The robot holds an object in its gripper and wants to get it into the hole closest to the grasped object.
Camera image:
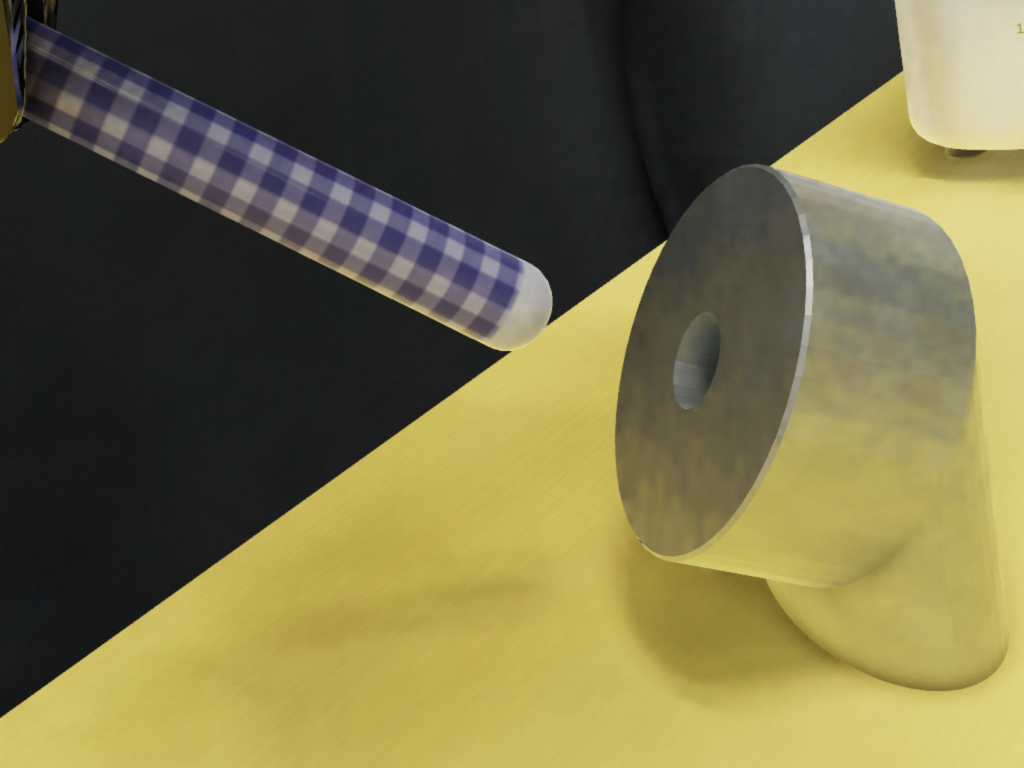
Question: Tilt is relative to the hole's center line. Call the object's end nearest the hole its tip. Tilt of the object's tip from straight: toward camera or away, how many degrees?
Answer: Away, 5°
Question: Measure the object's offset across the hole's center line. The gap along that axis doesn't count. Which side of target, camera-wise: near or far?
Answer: Far.
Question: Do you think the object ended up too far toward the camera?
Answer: No
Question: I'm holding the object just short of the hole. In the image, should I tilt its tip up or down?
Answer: Up
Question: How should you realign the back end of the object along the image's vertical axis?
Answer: Tilt it down
